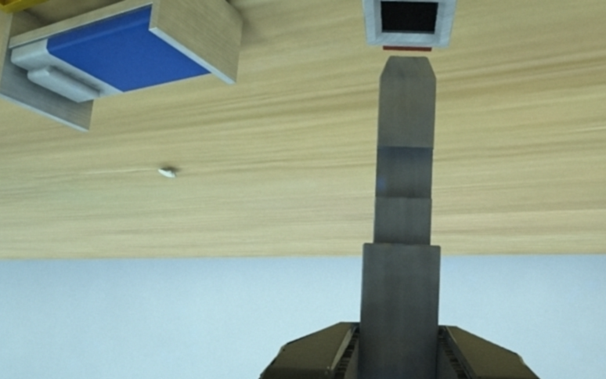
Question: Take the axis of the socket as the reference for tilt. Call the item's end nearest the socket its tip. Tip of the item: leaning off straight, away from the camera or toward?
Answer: Toward
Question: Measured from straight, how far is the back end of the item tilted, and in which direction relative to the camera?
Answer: 8.0°, away from the camera
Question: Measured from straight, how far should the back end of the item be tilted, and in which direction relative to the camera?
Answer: 8.0°, toward the camera
